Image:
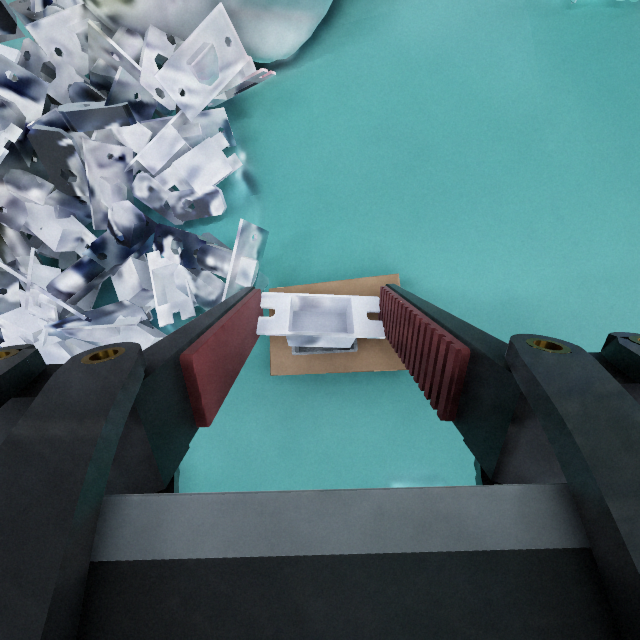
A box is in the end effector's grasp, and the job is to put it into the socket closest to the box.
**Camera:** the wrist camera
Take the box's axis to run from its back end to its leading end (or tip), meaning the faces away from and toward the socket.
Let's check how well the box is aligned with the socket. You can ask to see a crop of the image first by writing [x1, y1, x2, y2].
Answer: [260, 250, 390, 380]
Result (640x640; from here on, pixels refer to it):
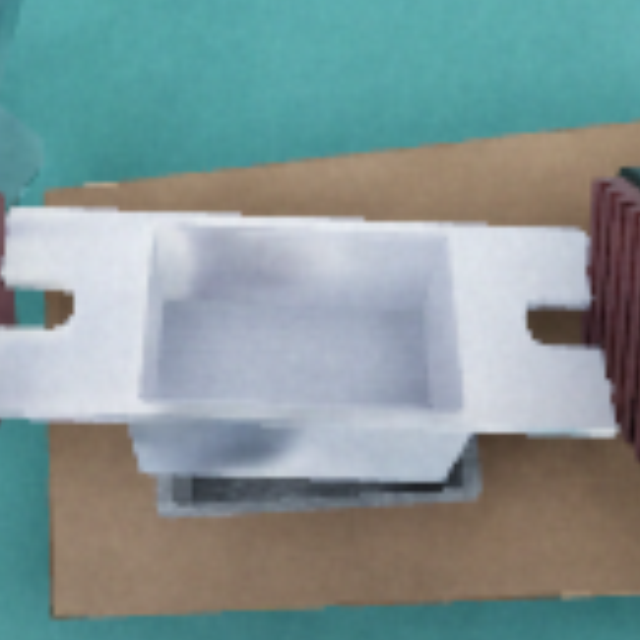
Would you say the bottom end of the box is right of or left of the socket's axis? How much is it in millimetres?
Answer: 0.0 mm
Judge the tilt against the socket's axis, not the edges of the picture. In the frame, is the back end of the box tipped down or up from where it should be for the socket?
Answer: up
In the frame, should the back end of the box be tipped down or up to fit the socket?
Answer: down
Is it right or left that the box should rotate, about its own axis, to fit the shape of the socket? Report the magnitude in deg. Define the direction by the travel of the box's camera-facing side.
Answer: 1° right
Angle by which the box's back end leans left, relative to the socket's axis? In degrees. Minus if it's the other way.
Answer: -14
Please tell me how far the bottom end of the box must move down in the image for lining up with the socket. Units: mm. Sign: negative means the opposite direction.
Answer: -0.6
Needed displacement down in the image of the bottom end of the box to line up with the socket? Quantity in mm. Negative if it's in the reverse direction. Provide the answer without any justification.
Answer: -0.6
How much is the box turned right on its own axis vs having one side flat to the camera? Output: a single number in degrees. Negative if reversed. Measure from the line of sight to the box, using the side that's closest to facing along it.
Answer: 6
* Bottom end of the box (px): (293, 387)
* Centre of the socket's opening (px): (308, 391)
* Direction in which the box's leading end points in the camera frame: [-0.07, 0.55, 0.84]
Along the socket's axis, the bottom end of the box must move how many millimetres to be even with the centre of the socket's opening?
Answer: Can't tell exactly from nearly end-on: about 1 to 16 mm. A look from the side would settle it.
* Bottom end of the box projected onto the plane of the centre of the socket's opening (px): (308, 396)
